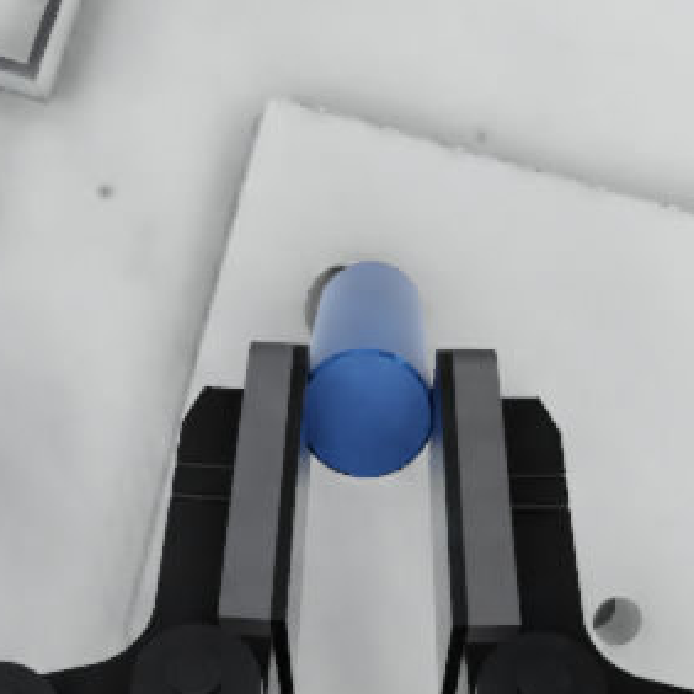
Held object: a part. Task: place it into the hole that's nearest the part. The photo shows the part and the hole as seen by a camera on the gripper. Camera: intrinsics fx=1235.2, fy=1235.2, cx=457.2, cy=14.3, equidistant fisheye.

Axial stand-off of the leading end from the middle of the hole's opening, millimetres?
Can't tell exactly when looking along the axis: probably 3 to 25 mm. A look from the side would settle it.
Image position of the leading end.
(371, 310)
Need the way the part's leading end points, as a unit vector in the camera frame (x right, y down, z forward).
[-0.06, -0.01, 1.00]
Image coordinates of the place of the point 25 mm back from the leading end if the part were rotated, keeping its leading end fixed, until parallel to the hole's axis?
(397, 308)
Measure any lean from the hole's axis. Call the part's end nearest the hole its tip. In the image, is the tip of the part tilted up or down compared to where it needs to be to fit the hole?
up
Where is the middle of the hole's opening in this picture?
(354, 311)
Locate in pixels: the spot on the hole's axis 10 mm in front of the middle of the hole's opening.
(362, 310)
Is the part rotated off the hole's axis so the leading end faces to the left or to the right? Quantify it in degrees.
Right, 8°
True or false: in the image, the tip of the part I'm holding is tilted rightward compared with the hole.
True
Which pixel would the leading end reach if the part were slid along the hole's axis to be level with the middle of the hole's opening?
(355, 312)
